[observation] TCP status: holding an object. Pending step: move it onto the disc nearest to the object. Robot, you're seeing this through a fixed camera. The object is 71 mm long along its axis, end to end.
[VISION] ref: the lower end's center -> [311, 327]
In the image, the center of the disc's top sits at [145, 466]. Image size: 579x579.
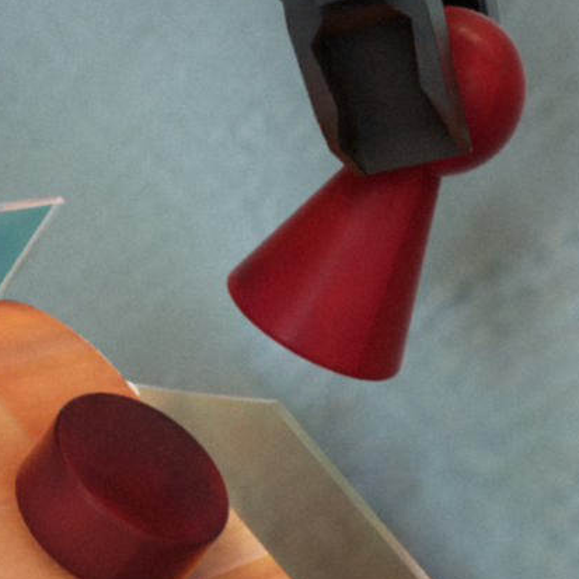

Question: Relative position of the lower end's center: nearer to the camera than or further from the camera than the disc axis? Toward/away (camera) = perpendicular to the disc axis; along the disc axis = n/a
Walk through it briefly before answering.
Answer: Lower end at [311, 327], disc at [145, 466]
Gap along the axis ≈ 34.6 mm
Pushed straight on, it lands at [219, 439]
Its miss has a component of 66.4 px further from the camera
Scale that way ≈ 2.75 px/mm
Offset = 66.4 / 2.75 = 24.1 mm
Answer: further
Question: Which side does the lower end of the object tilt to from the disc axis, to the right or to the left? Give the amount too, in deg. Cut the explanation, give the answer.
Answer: right, 9°
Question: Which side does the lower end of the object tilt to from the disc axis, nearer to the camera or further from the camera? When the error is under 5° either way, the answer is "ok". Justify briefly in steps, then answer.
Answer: If it were straight, the object would be seen about 61° from end-on
It's seen about 71° from end-on
Its rear end leans 71 - 61 = 10° further from the camera, so its lower end points nearer to the camera
Answer: nearer
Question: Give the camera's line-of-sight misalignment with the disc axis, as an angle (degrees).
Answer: 55°
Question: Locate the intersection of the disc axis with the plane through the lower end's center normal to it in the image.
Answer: [240, 348]
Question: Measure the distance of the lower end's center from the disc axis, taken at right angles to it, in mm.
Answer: 25.4 mm
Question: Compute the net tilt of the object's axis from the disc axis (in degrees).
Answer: 13°
